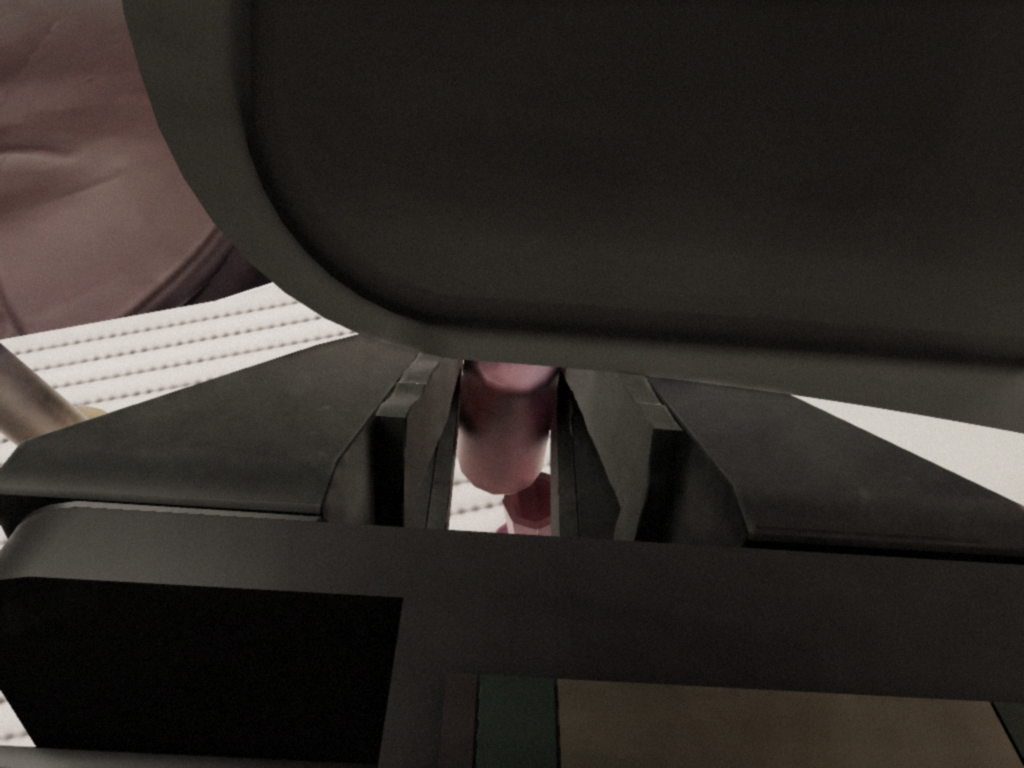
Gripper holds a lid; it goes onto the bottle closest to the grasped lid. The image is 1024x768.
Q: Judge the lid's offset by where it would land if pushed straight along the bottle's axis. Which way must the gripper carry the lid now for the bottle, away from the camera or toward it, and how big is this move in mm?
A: Toward the camera, 5 mm.
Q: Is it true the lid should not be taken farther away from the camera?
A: Yes
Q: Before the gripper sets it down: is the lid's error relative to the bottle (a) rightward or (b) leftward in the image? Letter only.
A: b
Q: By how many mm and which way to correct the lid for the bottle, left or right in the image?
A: 5 mm right
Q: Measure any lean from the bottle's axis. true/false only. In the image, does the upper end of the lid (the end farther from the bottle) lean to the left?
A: false
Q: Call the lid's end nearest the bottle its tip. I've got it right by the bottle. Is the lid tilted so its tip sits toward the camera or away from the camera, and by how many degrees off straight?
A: Tip away from the camera, 2.5°
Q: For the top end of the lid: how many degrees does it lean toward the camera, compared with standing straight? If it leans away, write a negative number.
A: +2.5°
